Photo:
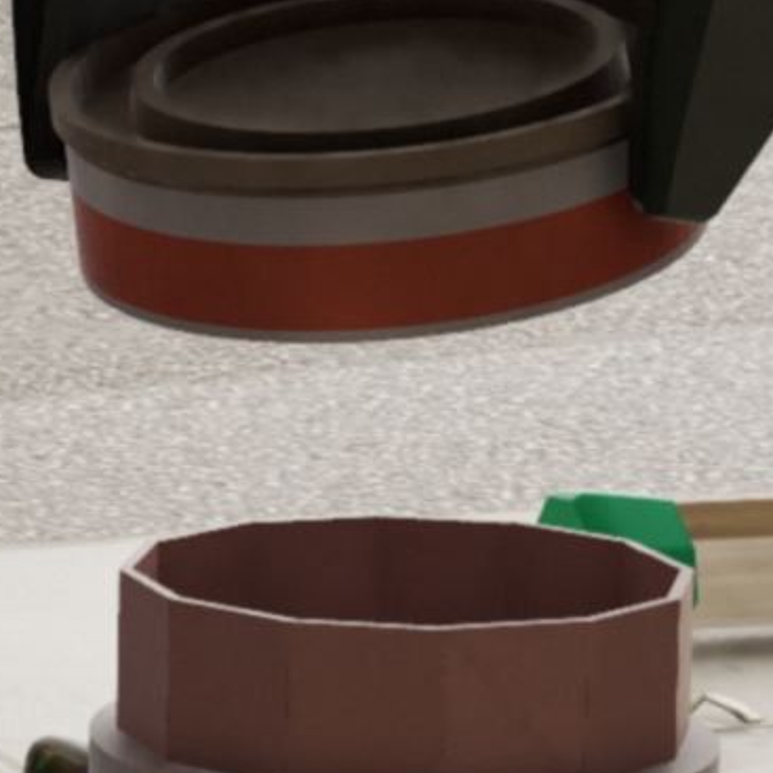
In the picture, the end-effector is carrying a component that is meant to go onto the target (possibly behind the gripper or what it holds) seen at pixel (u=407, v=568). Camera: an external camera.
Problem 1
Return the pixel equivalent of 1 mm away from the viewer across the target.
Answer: 1.9
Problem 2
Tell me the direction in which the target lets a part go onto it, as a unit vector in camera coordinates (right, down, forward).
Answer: [-0.02, 0.99, 0.15]
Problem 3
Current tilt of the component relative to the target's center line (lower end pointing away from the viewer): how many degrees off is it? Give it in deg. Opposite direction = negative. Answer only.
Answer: 9.9
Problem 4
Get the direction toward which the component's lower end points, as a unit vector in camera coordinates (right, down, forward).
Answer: [0.10, 0.94, 0.31]
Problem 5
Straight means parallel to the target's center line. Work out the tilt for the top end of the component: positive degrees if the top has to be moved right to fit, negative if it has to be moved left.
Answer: +6.6°
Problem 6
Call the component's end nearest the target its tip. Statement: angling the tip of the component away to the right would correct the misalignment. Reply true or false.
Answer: false
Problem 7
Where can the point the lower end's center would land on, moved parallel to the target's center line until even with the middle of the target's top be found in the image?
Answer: (386, 555)
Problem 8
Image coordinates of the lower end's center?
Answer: (393, 235)
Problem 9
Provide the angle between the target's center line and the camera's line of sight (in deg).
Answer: 78.6°
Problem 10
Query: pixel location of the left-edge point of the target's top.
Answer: (119, 560)
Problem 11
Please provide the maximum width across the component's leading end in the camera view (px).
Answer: 630 px
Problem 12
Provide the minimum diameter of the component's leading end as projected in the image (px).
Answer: 199 px
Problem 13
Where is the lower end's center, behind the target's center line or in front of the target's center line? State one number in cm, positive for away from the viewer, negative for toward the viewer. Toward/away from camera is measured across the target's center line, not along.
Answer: 0.66
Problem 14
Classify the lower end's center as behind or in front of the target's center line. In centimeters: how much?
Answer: behind, 0.66 cm
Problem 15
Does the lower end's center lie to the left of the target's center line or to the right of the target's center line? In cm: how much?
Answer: left, 0.24 cm
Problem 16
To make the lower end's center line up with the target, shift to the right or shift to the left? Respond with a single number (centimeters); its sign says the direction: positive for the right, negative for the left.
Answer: 0.24
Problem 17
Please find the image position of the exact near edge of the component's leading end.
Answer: (397, 340)
